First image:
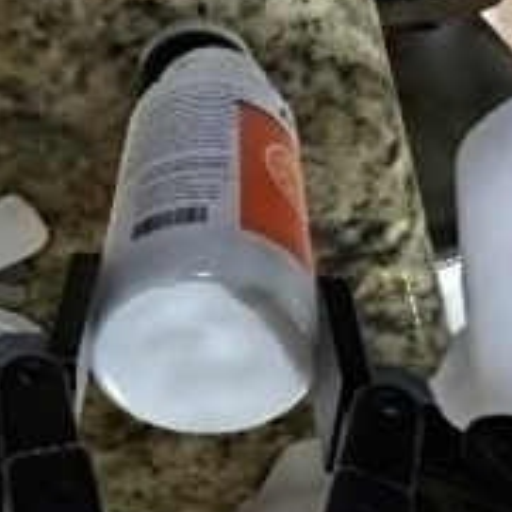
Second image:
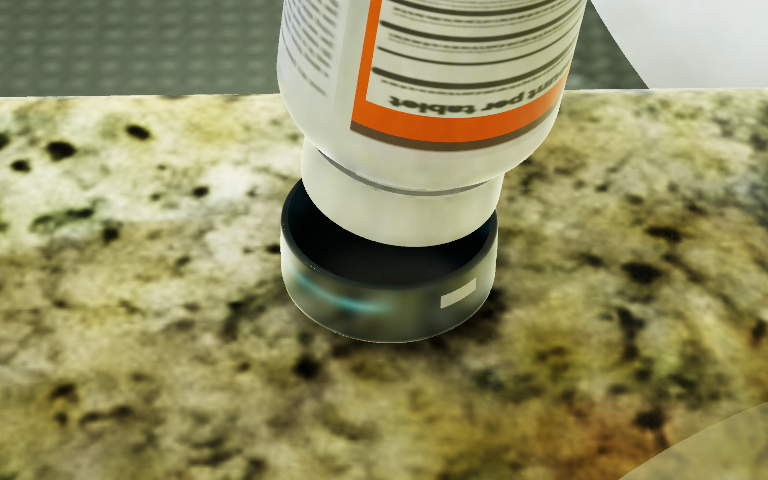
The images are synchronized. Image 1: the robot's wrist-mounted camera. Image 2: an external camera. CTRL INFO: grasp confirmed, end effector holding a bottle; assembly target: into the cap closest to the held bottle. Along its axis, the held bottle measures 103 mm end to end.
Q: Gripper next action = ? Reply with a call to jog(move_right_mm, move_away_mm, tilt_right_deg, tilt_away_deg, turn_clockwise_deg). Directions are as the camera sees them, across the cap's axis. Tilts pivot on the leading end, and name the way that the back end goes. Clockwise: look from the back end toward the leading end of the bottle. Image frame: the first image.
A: jog(-5.7, -0.5, 1, -7, 0)
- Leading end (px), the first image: (214, 96)
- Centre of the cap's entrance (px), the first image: (196, 88)
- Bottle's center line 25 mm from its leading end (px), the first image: (212, 142)
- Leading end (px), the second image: (400, 175)
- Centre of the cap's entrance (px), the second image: (389, 216)
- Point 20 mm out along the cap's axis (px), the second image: (391, 130)
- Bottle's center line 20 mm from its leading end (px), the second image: (416, 92)
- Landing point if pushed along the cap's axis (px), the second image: (400, 197)
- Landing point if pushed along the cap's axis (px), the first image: (214, 89)
